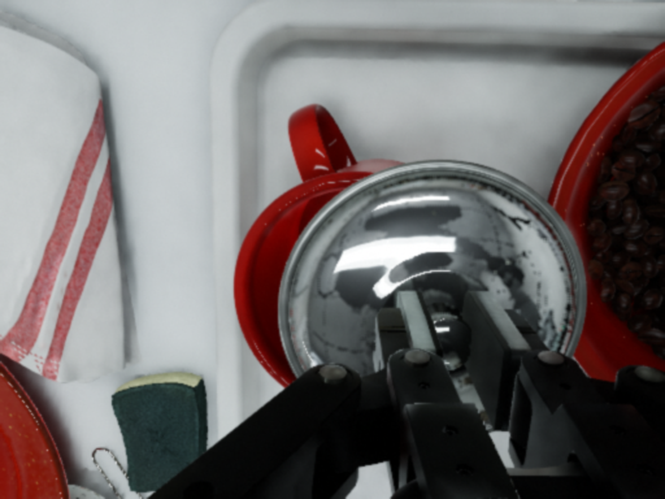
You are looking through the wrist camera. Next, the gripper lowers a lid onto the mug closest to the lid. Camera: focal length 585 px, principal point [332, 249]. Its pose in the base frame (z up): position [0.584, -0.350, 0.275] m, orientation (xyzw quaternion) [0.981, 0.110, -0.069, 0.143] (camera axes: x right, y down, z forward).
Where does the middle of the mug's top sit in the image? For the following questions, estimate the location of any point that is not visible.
[357, 301]
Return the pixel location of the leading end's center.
[430, 311]
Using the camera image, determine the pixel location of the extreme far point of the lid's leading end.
[402, 441]
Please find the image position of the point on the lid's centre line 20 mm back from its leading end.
[443, 339]
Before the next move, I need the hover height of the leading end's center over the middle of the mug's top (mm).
17 mm
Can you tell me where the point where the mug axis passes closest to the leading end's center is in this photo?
[350, 320]
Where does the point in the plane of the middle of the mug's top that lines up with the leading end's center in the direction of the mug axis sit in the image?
[431, 293]
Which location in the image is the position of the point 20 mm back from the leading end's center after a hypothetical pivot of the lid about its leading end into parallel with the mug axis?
[430, 337]
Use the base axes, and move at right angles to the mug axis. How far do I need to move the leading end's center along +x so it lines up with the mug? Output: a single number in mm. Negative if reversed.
-24
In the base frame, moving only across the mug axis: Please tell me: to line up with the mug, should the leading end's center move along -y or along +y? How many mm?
-y, 10 mm
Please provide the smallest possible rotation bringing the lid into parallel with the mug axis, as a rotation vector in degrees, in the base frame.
[0, -11, 0]
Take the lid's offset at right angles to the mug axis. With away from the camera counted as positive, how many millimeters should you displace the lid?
8 mm
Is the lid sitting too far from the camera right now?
No
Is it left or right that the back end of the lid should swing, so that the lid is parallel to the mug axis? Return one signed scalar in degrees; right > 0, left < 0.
-11
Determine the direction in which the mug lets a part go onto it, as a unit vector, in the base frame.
[0.00, 0.00, -1.00]
